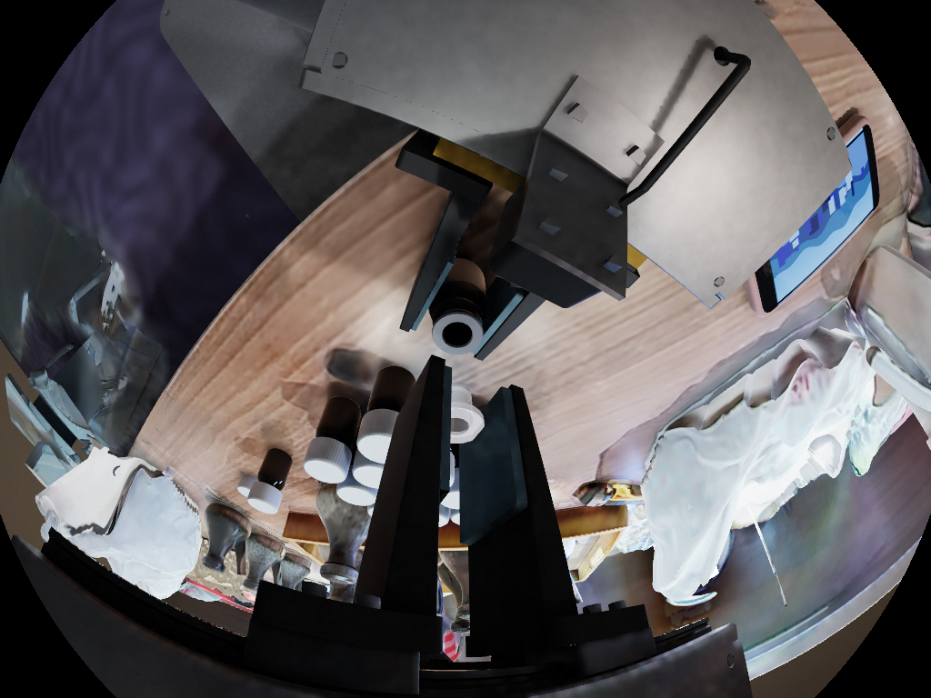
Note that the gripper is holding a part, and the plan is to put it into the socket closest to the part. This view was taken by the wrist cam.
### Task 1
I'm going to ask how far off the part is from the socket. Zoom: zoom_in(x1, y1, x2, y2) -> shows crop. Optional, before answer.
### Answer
zoom_in(380, 300, 540, 460)
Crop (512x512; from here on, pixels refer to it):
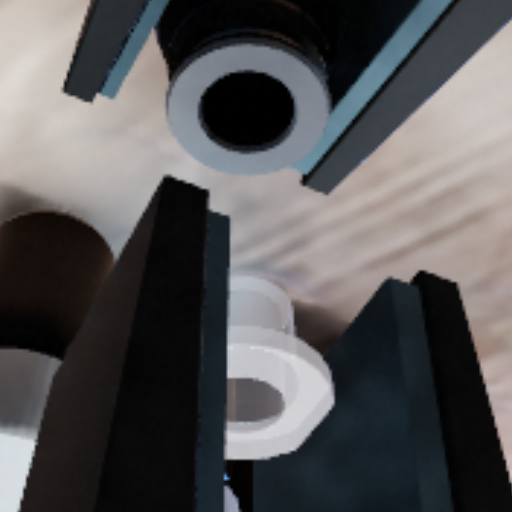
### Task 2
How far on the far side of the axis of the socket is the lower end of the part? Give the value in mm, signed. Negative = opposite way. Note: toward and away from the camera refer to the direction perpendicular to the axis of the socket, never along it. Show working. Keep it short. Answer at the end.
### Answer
Leading end at (242, 310), socket at (247, 112)
Gap along the axis ≈ 25.8 mm
Pushed straight in, it lands at (245, 154)
Its miss has a component of 41.5 px away from the camera
Scale that way ≈ 6.92 px/mm
Offset = 41.5 / 6.92 = 6.0 mm
Final answer: 6.0
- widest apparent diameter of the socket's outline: 95 px
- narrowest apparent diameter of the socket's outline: 77 px
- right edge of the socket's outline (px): (295, 113)
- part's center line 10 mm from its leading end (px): (241, 386)
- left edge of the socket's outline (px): (200, 112)
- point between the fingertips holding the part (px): (245, 343)
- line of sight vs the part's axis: 46°
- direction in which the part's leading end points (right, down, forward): [-0.01, -0.61, 0.79]
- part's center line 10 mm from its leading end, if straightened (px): (241, 386)
